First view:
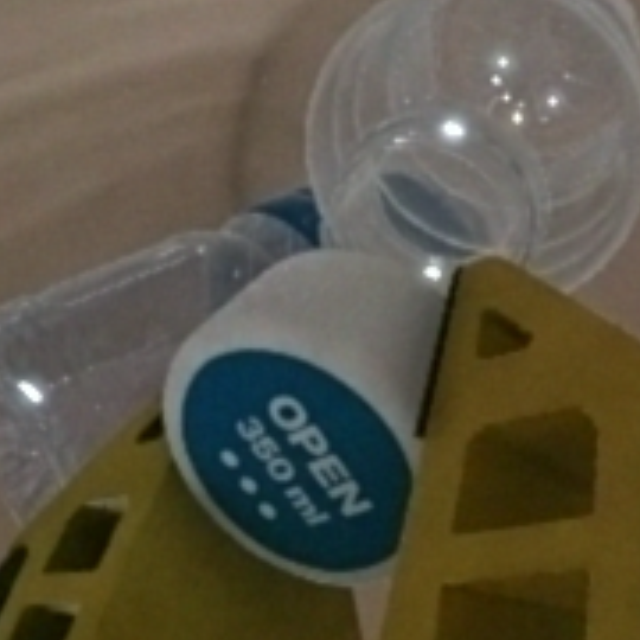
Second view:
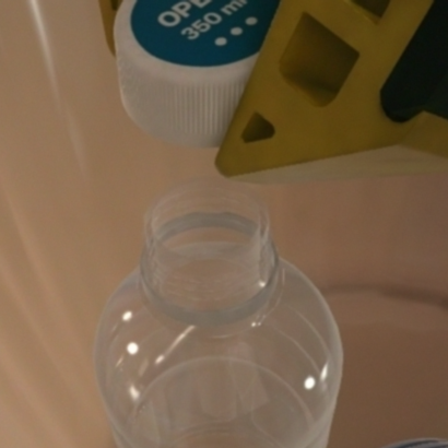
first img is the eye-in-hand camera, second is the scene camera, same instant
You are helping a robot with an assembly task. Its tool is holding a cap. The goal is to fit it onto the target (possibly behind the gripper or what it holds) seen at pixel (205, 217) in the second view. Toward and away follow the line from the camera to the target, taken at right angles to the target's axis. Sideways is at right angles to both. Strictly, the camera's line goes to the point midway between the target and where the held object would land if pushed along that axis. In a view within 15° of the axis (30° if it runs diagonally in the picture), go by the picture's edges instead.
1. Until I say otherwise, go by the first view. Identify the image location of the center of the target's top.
x=410, y=252
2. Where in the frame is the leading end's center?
x=361, y=386
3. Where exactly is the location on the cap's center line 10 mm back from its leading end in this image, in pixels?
x=316, y=439
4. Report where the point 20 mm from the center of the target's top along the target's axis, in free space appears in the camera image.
x=368, y=319
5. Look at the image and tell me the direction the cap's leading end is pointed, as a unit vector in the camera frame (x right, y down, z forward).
[0.40, -0.44, 0.80]
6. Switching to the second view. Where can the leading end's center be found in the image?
x=207, y=83
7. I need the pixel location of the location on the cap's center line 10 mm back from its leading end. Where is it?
x=207, y=37
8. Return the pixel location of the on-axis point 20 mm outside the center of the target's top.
x=200, y=141
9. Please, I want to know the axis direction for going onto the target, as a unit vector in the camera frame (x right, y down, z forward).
[0.17, 0.65, 0.74]
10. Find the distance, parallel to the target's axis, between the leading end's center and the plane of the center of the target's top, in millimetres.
30.8 mm
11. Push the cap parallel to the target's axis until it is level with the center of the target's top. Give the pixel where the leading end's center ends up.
x=213, y=207
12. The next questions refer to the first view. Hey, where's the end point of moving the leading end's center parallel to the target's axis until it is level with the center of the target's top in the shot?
x=428, y=268
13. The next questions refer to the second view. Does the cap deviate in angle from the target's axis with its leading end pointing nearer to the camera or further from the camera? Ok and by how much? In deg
further, 9°
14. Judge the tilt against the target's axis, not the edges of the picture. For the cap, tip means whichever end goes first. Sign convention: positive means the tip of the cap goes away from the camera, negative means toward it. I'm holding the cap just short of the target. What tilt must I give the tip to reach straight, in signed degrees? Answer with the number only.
-9
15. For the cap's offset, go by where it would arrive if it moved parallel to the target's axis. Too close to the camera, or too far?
Too far.
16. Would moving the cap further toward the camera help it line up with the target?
Yes
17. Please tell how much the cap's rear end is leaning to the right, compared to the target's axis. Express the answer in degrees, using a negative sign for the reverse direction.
2
